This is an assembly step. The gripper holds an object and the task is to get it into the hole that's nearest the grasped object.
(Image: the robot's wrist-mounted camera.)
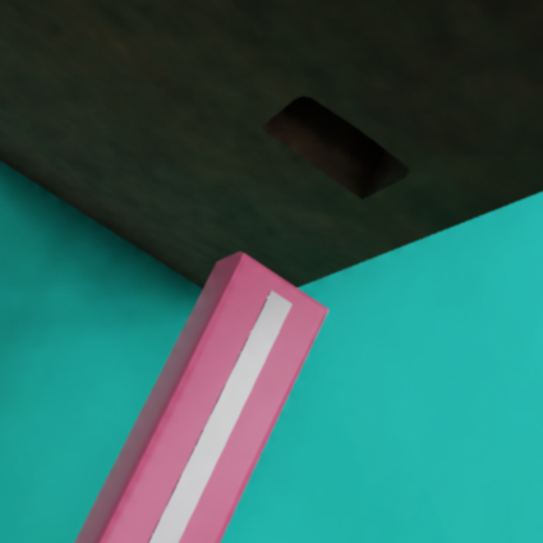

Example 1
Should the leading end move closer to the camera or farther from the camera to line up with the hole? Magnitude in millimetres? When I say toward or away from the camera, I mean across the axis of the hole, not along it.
farther, 5.3 mm

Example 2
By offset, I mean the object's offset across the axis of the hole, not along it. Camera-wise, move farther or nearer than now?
Farther

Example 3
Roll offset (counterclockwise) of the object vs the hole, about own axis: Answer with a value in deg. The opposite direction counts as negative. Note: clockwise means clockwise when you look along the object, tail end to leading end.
-2

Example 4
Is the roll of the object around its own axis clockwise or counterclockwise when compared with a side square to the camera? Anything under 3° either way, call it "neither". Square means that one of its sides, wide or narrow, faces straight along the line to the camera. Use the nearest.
clockwise
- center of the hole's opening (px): [335, 149]
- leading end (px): [274, 284]
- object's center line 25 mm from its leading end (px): [158, 523]
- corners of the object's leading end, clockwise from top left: [216, 261], [244, 248], [333, 308], [301, 316]
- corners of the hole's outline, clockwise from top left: [259, 127], [304, 90], [416, 171], [362, 199]
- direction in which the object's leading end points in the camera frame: [0.44, -0.87, 0.24]
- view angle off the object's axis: 68°
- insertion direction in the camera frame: [0.45, -0.86, 0.25]

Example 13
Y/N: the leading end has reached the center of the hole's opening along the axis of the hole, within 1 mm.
no
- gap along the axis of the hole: 19.1 mm
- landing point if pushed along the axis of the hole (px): [352, 124]
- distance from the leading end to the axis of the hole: 5.3 mm
